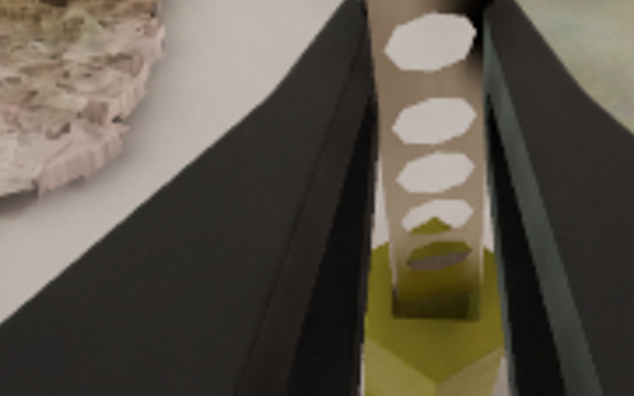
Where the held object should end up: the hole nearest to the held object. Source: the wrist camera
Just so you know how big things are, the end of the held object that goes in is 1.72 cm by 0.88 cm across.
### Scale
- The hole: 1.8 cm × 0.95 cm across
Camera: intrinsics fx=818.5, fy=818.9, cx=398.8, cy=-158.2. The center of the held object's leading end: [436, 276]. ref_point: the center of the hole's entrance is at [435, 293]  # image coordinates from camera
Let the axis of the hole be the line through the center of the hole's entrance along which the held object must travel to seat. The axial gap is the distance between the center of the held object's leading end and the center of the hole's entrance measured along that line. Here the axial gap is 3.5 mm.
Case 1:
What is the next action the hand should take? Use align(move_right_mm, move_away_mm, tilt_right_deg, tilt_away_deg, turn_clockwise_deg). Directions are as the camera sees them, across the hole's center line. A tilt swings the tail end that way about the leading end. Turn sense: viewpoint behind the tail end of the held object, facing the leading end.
align(0.4, -1.8, 5, 0, 11)
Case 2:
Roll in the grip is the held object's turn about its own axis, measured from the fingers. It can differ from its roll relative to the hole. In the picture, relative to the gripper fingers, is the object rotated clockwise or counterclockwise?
It's rotated counterclockwise.
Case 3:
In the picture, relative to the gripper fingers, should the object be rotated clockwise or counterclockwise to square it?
It should be rotated clockwise.
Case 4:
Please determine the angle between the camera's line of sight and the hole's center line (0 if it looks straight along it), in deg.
22 degrees
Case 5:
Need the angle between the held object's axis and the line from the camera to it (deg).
23 degrees
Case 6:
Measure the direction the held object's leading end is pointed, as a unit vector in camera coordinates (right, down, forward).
[0.05, 0.78, 0.63]
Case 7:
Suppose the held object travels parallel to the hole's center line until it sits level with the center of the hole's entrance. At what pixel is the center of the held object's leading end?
[435, 284]
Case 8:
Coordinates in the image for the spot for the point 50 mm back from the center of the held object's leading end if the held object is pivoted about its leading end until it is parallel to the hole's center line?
[453, 144]
